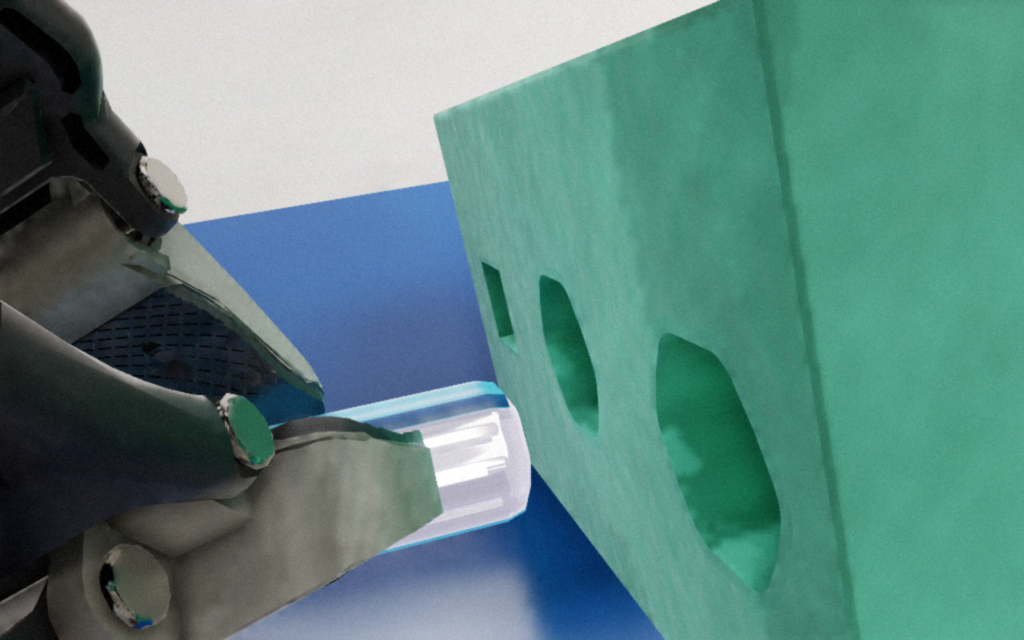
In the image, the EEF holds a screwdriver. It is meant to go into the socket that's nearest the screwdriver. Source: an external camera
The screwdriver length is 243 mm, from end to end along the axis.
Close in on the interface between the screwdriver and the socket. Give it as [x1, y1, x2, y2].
[290, 40, 890, 640]
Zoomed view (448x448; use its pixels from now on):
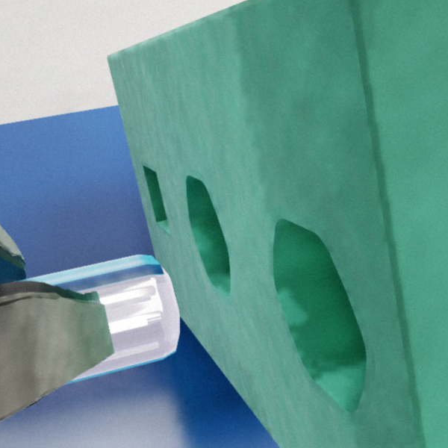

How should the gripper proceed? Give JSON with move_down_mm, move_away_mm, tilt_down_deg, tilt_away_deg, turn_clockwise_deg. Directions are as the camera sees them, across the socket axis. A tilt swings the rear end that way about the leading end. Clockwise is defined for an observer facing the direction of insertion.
{"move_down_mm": -11.6, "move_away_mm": 0.9, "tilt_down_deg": 4, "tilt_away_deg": 2, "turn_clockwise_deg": 0}

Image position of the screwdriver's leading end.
(171,301)

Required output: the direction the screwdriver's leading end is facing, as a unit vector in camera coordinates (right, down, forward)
[0.96, -0.20, 0.21]

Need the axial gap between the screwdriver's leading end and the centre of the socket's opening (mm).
12.2 mm

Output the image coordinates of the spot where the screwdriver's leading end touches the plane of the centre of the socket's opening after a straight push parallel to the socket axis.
(223,285)
